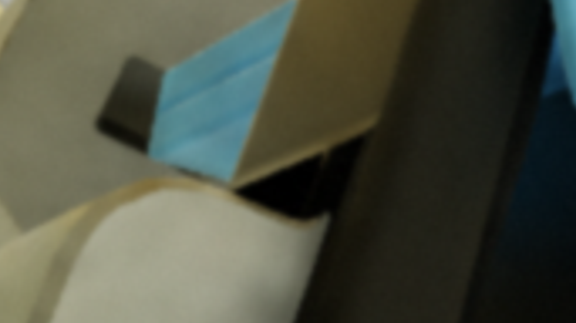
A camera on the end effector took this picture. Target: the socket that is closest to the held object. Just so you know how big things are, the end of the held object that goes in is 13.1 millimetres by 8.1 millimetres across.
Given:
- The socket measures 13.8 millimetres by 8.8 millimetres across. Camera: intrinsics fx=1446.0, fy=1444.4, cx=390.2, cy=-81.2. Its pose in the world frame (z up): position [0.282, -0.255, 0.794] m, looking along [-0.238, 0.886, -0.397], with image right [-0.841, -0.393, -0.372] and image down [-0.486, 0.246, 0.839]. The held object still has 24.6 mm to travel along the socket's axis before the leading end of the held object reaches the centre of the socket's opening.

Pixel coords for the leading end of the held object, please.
(220, 134)
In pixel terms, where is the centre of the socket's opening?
(169, 119)
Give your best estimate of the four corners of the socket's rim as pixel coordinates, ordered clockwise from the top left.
(129, 52), (244, 111), (210, 186), (92, 128)
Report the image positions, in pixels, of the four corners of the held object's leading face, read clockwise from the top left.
(161, 70), (293, 110), (279, 197), (143, 160)
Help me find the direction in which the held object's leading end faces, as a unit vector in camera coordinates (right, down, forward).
[-0.52, 0.32, 0.79]
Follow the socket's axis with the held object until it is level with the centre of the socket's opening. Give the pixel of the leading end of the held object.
(152, 161)
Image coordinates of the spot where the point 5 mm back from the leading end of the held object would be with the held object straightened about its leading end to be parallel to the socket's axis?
(237, 127)
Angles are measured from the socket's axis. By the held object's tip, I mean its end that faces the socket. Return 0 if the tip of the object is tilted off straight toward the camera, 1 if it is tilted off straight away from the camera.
0
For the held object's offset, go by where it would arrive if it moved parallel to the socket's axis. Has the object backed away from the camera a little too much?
No
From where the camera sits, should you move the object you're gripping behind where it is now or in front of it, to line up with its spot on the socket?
Behind
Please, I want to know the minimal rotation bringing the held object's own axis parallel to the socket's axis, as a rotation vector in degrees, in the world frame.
[-8, 0, 6]
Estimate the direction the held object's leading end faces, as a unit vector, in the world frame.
[0.10, 0.98, 0.15]
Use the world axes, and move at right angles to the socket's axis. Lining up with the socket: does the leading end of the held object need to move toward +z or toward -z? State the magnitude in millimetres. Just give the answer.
5 mm -z
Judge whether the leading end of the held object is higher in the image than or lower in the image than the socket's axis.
Lower
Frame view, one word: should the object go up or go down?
up
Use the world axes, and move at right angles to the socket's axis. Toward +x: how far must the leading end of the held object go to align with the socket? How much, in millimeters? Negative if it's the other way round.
0
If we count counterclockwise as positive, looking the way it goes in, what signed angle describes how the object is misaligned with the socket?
12.3°
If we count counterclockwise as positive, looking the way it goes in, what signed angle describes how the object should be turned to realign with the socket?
-12.3°
